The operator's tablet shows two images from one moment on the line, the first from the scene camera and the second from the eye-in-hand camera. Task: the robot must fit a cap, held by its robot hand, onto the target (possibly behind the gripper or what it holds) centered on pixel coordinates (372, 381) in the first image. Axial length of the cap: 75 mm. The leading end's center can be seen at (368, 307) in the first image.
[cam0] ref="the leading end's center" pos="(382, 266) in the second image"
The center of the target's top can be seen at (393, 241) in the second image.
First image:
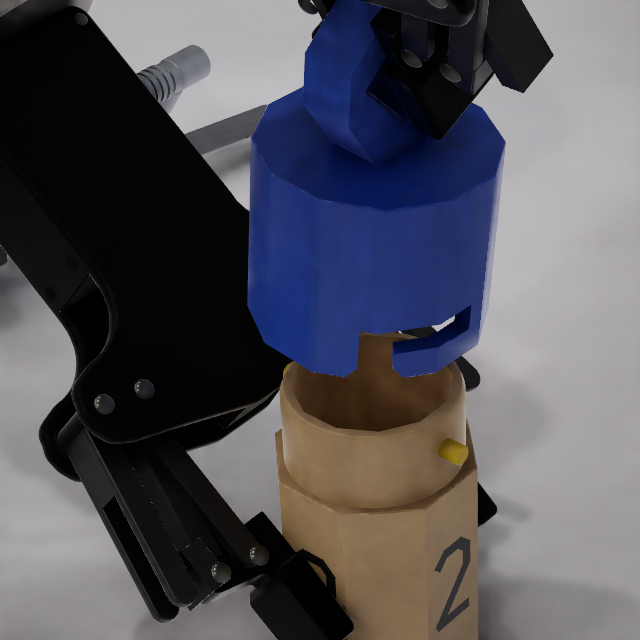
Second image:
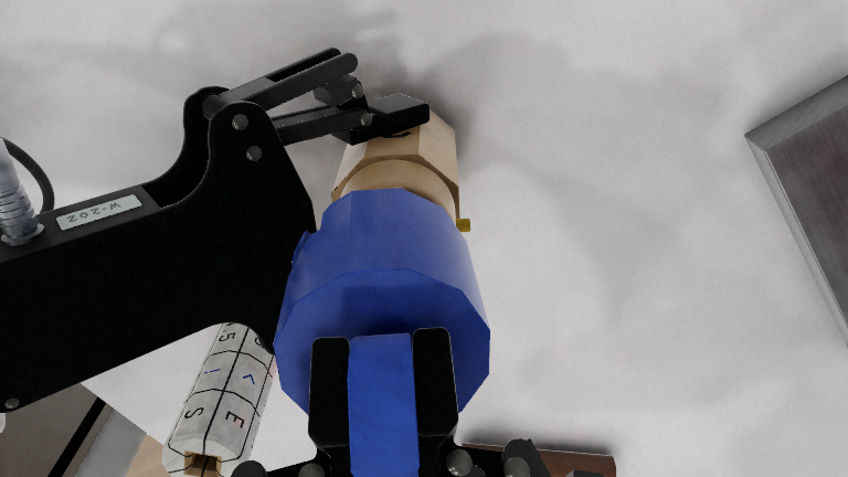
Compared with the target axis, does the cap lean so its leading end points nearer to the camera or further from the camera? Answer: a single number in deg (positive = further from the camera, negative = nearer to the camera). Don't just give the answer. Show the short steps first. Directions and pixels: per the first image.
If it were straight, the cap would be seen about 55° from end-on
It's seen about 53° from end-on
Its rear end leans 55 - 53 = 2° nearer to the camera, so its leading end points further from the camera
Final answer: 2
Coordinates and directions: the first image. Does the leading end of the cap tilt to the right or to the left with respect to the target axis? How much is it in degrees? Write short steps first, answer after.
Leading end at (368, 307)
50 mm back along its center line: (381, 99)
If it were straight, that would be at (360, 95)
The difference has a component of 21.1 px to the right
At about 5.21 px/mm, that's 21.1 / 5.21 = 4.0 mm
Its rear end leans asin(4.0 / 50) = 5° that way, so its leading end points to the left
Final answer: left, 5°
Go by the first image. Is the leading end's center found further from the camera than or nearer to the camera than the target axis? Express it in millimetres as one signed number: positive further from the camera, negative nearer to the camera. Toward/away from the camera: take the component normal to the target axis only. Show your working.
The first image: leading end at (368, 307), target at (372, 381)
The second image: leading end at (382, 266), target at (393, 241)
Let g be the gap along the axis, d the offset away from the first image's camera, and s the offset to the right in the first image
s ≈ -0.3 mm
In the first image it looks 15.1 mm out along the axis: 0.8 g + 0.6 d = 15.1
In the second image it looks 7.2 mm out along the axis: 0.52 g - 0.53 d - 0.67 s = 7.2
Solving: g = 16.6 mm, d = 3.1 mm
Final answer: 3.1
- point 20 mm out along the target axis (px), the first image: (369, 303)
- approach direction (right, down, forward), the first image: [0.04, 0.81, 0.58]
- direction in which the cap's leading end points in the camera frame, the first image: [-0.04, 0.80, 0.60]
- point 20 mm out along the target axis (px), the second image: (390, 278)
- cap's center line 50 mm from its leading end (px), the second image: (384, 388)
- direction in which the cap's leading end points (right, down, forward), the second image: [-0.07, -0.48, 0.87]
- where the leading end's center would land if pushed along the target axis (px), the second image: (385, 236)
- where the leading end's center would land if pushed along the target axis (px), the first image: (370, 372)
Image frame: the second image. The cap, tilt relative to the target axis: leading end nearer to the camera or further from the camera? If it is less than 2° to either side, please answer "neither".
further
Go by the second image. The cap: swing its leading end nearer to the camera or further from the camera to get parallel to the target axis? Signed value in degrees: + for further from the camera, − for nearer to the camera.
-3
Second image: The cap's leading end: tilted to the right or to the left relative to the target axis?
left
